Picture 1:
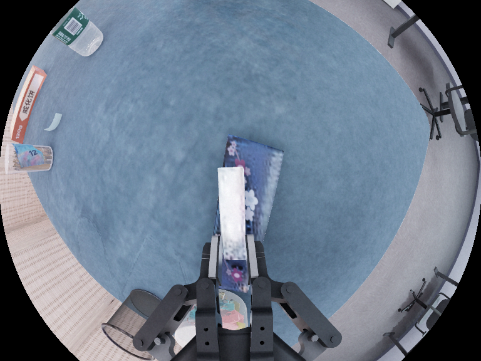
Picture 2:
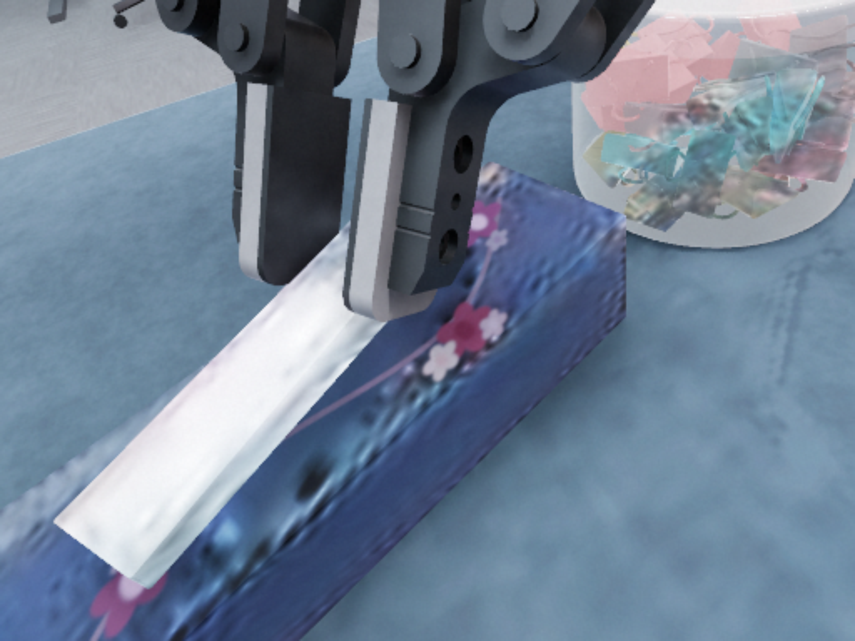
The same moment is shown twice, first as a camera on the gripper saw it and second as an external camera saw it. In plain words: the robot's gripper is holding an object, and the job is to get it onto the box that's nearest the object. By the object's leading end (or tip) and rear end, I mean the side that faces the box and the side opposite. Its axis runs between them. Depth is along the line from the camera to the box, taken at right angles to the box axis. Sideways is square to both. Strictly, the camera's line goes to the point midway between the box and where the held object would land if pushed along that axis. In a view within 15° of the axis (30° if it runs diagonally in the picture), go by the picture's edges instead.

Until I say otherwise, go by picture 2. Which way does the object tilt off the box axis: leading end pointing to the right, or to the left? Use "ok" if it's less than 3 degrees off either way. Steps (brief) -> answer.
Leading end at (276, 385)
10 mm back along its center line: (257, 350)
If it were straight, that would be at (258, 350)
The difference has a component of 1.0 px to the left
At about 5.78 px/mm, that's 1.0 / 5.78 = 0.2 mm
Its rear end leans asin(0.2 / 10) = 1° that way, so its leading end points to the right
Final answer: ok
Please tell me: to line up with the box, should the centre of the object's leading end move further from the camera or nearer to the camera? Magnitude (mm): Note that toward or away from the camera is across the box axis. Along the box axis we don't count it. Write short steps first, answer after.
Picture 2: leading end at (276, 385), box at (332, 372)
Picture 1: leading end at (232, 214), box at (238, 226)
Let g be the gap along the axis, d the offset away from picture 2's camera, and s the offset to the right in picture 2
s ≈ -11.2 mm
In picture 2 it looks 1.7 mm out along the axis: 0.69 g + 0.72 d + 0.04 s = 1.7
In picture 1 it looks -5.5 mm across the axis (right is positive): 0.87 d - 0.5 s = -5.5
Solving: g = 16.4 mm, d = -12.8 mm
Final answer: 12.8 mm further
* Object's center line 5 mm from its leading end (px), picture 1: (232, 216)
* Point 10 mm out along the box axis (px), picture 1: (238, 229)
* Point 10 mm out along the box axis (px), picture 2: (319, 342)
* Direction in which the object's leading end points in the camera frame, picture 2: [0.18, 0.69, 0.70]
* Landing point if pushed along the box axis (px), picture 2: (302, 435)
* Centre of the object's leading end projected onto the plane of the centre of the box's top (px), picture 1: (233, 210)
